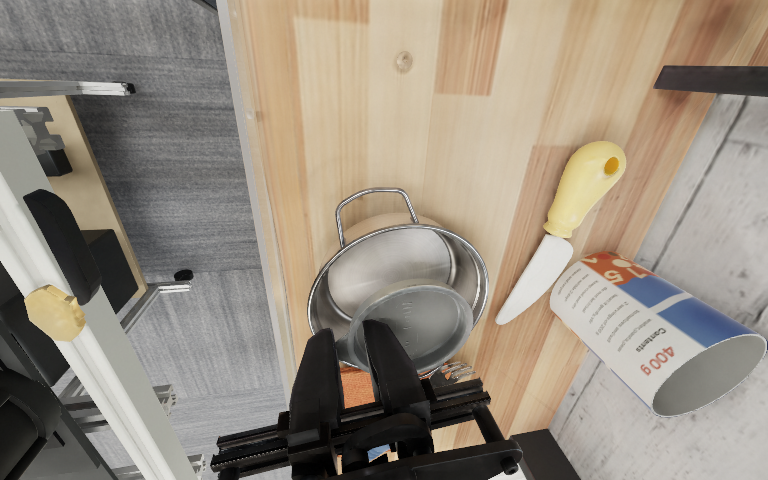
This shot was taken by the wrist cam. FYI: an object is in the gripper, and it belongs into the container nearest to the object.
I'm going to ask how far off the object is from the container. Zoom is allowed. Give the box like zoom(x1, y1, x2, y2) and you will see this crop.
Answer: zoom(170, 90, 530, 450)
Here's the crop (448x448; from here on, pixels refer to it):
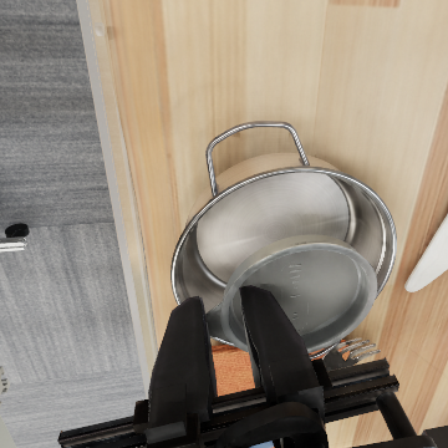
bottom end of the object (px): (295, 291)
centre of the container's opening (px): (289, 272)
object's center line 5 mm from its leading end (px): (299, 300)
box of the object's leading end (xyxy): [223, 233, 365, 338]
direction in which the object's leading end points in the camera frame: [-0.20, -0.52, 0.83]
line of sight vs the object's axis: 50°
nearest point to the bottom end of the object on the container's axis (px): (293, 282)
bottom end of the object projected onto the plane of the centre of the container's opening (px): (292, 281)
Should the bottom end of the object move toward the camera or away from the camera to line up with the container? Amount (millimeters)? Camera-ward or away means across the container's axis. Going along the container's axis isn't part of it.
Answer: toward, 6 mm
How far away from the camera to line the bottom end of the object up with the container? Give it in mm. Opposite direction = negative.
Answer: -6
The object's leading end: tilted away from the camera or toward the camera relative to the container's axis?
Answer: toward
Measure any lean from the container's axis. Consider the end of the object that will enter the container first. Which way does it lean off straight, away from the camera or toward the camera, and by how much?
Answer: Toward the camera, 4°
